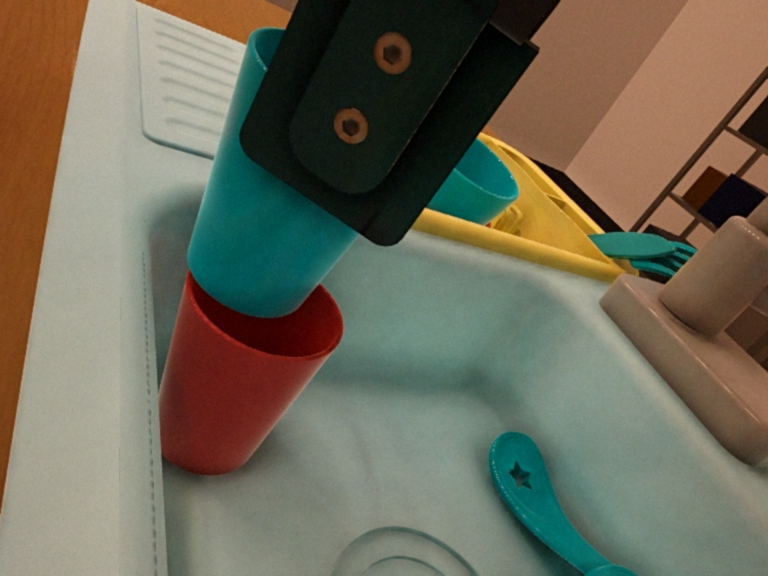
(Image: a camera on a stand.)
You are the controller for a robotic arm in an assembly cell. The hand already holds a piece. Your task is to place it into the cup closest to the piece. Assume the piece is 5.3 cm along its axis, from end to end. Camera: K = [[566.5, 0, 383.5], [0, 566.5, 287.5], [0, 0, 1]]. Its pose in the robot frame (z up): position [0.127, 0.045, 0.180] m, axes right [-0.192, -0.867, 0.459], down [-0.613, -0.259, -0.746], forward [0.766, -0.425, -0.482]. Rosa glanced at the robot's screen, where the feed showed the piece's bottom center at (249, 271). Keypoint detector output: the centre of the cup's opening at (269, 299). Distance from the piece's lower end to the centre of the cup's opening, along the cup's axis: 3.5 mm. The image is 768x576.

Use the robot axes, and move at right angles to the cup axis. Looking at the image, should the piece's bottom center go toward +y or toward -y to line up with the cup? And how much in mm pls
6.7 mm -y

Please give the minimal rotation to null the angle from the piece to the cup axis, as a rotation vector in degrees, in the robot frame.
[-2, 5, 0]

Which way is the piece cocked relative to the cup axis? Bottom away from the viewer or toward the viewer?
Away

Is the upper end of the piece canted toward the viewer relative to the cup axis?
Yes

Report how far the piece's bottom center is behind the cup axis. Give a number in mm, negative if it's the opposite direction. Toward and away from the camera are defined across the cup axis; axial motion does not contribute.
2.4

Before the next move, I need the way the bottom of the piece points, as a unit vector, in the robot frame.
[0.09, 0.03, -1.00]

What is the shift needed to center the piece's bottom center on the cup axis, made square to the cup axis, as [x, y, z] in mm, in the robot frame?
[-4.4, -6.7, 0.0]

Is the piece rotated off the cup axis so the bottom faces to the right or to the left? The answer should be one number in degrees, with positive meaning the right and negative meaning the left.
-3.1

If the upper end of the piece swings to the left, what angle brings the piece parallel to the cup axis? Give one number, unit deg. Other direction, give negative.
3.1
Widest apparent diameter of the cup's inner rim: 157 px
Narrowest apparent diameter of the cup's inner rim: 90 px
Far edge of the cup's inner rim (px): (285, 262)
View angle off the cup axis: 54.7°
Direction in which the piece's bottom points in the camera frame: [-0.50, 0.68, 0.53]
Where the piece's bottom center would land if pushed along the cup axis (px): (244, 282)
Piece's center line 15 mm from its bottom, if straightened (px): (270, 224)
